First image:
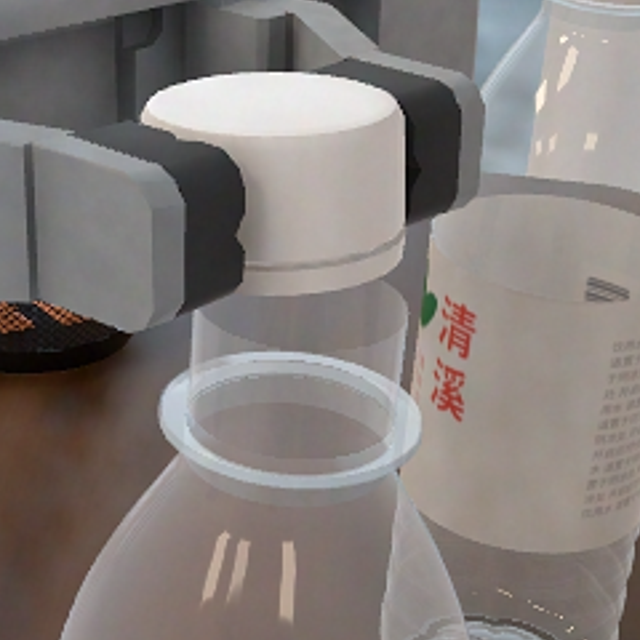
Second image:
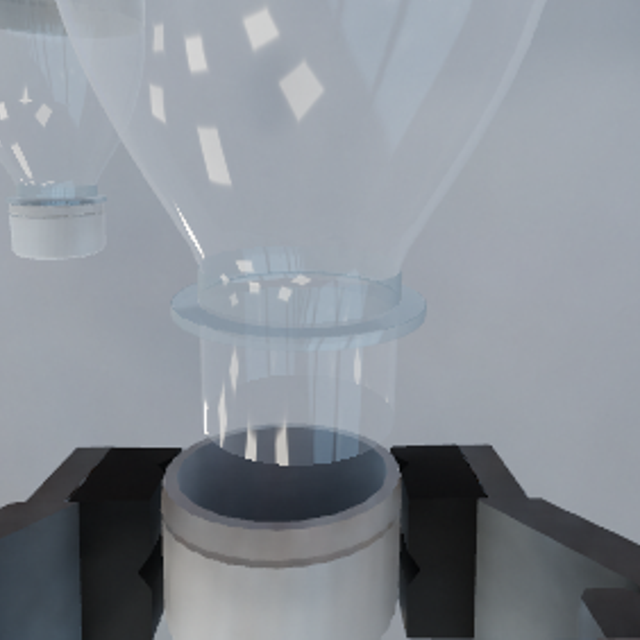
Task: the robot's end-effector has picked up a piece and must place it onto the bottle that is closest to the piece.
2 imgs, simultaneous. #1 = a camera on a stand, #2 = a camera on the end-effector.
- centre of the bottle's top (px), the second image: (300, 311)
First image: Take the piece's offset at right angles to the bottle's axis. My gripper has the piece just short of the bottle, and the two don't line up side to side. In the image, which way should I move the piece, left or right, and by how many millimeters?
Right, 3.7 mm
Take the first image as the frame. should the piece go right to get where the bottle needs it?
yes
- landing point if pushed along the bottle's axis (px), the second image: (284, 318)
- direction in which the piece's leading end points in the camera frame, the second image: [0.01, -1.00, -0.03]
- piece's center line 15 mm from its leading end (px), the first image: (272, 128)
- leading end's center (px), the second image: (283, 466)
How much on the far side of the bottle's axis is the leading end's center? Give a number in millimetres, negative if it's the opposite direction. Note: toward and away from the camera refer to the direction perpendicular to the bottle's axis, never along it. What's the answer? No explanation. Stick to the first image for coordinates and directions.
0.6
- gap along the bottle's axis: 20.5 mm
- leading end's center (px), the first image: (274, 251)
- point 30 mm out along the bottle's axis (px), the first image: (311, 181)
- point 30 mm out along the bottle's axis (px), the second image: (298, 515)
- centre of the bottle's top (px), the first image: (291, 406)
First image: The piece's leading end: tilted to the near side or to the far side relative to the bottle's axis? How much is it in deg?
near side, 4.9°
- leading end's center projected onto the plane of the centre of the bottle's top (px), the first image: (262, 402)
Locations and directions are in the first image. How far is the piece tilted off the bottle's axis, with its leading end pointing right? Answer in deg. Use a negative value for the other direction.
5.2
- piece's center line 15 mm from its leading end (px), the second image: (283, 576)
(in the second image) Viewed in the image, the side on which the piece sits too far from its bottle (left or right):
Left
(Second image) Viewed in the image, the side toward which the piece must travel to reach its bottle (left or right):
Right
